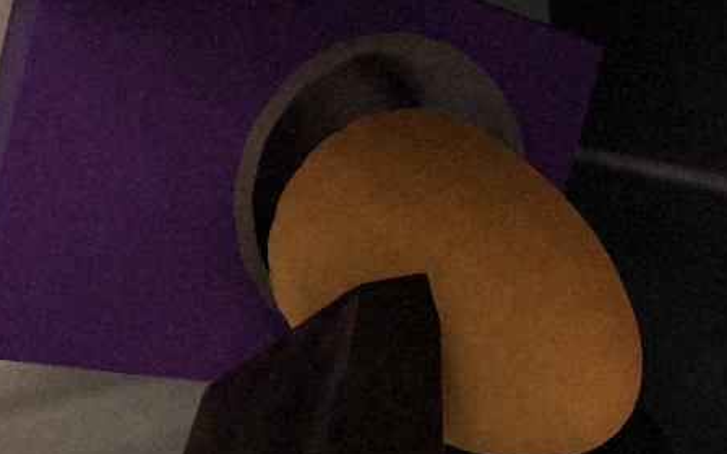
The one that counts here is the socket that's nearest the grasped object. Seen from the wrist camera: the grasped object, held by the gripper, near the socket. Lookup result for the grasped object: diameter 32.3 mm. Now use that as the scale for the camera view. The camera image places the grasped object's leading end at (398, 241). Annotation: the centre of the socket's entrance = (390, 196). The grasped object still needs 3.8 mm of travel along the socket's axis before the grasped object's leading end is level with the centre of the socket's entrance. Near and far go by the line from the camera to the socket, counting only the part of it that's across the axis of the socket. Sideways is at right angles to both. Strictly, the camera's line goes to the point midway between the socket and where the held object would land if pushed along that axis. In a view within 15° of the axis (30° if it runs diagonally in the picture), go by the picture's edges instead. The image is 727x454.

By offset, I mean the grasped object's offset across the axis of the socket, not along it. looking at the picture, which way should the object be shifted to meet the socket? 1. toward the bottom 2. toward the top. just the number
2

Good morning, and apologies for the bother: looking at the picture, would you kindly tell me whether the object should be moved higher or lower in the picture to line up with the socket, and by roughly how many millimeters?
Higher, by 4.6 mm

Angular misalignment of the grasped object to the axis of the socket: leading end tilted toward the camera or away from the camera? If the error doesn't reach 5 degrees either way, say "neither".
neither

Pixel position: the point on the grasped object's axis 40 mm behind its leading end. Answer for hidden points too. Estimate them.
(590, 394)

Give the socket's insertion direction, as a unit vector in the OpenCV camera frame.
[-0.42, -0.19, 0.89]

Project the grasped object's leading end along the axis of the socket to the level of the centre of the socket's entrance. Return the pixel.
(385, 235)

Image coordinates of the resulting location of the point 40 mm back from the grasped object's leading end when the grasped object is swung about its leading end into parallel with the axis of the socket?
(620, 350)
